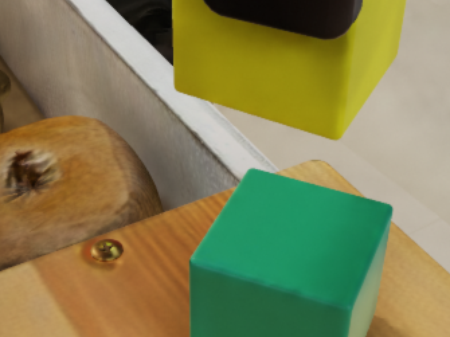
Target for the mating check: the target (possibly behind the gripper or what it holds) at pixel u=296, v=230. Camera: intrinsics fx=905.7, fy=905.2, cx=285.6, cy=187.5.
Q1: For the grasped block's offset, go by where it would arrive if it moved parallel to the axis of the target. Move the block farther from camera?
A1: No

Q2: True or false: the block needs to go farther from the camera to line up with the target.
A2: False

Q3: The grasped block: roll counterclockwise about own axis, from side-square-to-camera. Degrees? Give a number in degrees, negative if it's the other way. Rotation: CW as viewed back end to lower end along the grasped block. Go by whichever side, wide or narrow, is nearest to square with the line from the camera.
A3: -21

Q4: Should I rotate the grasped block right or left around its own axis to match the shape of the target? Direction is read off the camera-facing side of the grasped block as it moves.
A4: right

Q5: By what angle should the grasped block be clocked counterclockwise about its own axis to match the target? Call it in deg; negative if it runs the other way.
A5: 4
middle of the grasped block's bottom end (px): [289, 74]
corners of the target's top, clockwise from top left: [249, 164], [394, 203], [351, 307], [187, 259]
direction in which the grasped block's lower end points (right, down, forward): [-0.06, 0.77, 0.64]
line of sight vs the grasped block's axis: 57°
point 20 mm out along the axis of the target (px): [304, 138]
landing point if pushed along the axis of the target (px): [281, 191]
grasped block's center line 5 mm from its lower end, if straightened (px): [291, 48]
